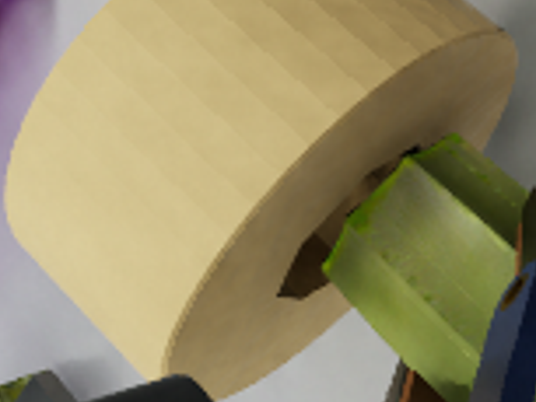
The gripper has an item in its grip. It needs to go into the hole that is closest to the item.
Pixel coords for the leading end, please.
(393,206)

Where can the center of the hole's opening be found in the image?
(357,227)

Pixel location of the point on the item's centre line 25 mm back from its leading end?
(482,291)

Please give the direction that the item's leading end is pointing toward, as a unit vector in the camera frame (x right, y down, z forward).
[-0.70, -0.64, 0.32]

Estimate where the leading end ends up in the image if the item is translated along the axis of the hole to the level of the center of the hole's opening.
(380,194)

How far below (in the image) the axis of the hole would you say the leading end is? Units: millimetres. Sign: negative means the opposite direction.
-8.1

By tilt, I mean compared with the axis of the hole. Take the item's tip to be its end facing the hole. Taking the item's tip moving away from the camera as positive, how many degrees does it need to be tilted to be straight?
-3°

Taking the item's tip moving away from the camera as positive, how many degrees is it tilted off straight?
3°

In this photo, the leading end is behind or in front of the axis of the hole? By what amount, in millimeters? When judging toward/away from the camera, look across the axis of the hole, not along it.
Can't tell exactly from this view: probably between 13.0 mm in front and 1.0 mm in front. I'd look again from closer, or from another side.
